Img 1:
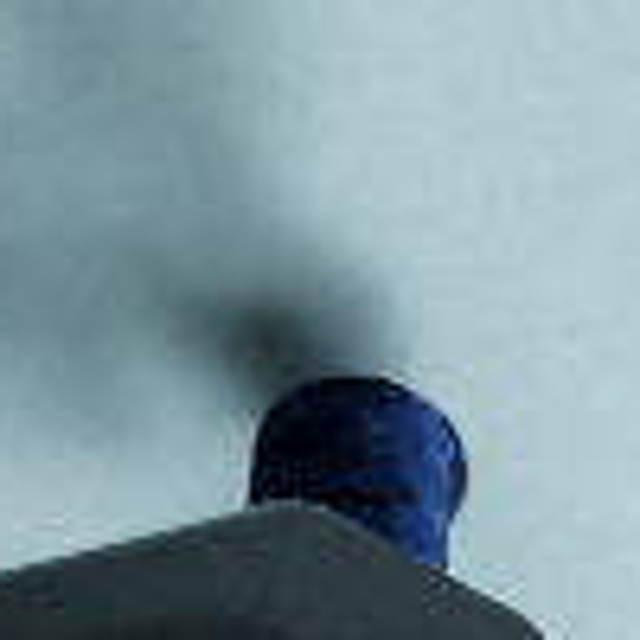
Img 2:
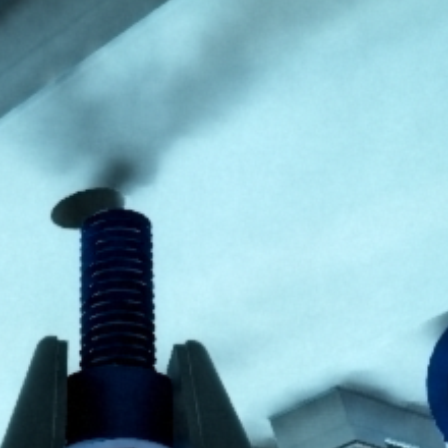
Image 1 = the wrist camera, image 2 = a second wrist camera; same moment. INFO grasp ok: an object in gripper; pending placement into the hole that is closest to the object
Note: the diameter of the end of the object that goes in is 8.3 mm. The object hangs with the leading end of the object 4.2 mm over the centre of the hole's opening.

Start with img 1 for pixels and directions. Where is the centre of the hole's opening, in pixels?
(361, 479)
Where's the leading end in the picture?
(352, 452)
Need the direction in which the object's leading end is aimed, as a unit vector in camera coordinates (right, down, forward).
[0.05, -0.60, 0.80]
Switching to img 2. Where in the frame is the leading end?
(116, 225)
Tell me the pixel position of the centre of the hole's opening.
(88, 209)
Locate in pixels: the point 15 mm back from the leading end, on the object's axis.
(116, 342)
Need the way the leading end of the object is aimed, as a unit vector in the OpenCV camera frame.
[0.03, -0.83, 0.55]
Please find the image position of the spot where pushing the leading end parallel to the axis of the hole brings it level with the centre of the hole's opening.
(107, 194)
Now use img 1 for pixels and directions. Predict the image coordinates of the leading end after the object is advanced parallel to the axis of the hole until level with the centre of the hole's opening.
(340, 408)
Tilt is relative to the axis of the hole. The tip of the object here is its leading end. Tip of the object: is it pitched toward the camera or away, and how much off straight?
Toward, 7°
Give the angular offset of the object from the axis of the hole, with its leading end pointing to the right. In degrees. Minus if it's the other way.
11
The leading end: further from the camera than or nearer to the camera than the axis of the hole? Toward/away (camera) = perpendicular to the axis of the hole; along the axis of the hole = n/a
nearer
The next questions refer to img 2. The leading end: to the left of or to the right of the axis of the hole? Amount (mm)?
2.7 mm right
